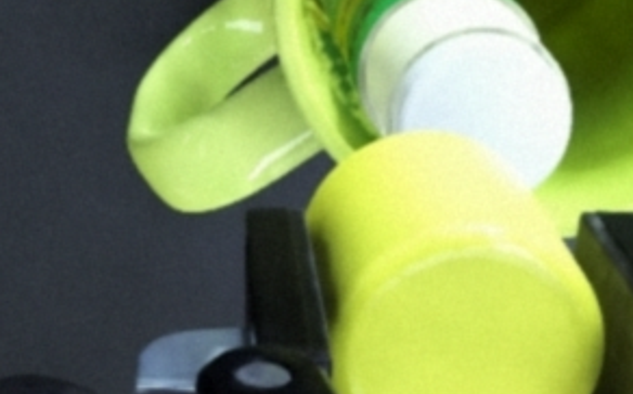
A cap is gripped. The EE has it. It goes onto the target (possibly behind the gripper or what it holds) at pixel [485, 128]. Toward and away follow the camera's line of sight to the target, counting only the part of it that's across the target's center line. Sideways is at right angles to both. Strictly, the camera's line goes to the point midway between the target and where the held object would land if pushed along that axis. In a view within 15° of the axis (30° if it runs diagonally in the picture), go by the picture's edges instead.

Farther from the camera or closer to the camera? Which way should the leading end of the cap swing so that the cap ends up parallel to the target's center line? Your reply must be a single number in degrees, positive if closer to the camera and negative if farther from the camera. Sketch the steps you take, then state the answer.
If it were straight, the cap would be seen about 27° from end-on
It's seen about 26° from end-on
Its back end leans 27 - 26 = 1° closer to the camera, so its leading end points farther from the camera
Answer: 1
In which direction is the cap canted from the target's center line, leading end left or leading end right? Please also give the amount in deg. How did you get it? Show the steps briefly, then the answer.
Leading end at x=420, y=243
20 mm back along its center line: x=450, y=316
If it were straight, that would be at x=449, y=320
The difference has a component of 1.6 px right
At about 8.85 px/mm, that's 1.6 / 8.85 = 0.2 mm
Its back end leans asin(0.2 / 20) = 1° that way, so its leading end points left
Answer: left, 1°
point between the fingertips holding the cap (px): x=432, y=281
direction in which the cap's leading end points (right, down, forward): [-0.01, -0.29, 0.96]
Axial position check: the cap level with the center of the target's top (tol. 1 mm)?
no
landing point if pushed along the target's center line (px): x=393, y=174
